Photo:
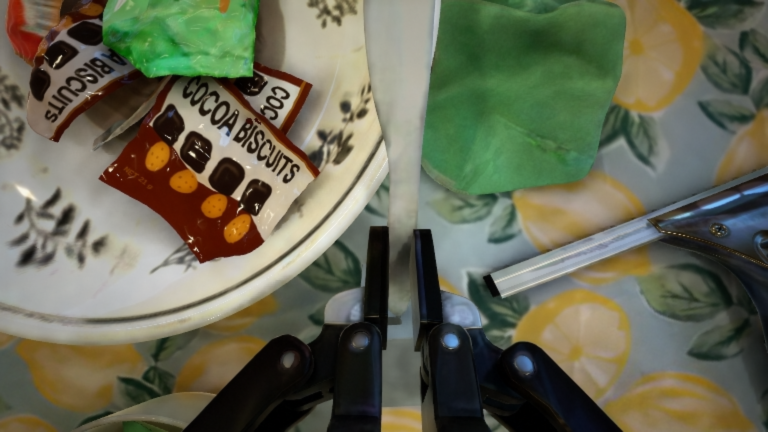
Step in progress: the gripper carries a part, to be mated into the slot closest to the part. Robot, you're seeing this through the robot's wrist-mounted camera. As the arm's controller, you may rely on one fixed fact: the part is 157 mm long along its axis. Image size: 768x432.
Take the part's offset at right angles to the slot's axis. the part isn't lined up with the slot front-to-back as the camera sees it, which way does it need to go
forward, toward the camera
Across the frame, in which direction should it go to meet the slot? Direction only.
left
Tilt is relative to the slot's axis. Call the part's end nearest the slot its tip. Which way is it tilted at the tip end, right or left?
left
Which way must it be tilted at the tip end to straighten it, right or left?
right
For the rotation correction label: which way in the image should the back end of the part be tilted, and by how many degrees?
Left, 3°
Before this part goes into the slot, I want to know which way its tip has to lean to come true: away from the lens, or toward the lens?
Toward the lens
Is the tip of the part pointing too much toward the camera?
No
